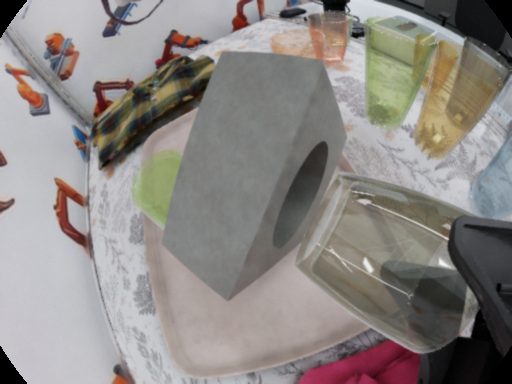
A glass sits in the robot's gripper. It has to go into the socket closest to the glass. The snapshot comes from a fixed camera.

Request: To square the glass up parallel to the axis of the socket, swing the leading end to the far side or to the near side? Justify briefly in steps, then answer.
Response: If it were straight, the glass would be seen about 84° from end-on
It's seen about 83° from end-on
Its back end leans 84 - 83 = 1° to the near side, so its leading end points to the far side
So: near side
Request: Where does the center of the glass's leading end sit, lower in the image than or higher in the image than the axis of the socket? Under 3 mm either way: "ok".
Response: lower
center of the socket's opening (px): (304, 197)
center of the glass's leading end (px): (320, 220)
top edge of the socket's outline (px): (327, 145)
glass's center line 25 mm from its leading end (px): (363, 241)
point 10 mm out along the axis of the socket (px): (319, 204)
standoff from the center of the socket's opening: 16.4 mm
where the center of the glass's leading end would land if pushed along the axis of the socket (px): (292, 206)
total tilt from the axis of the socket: 2°
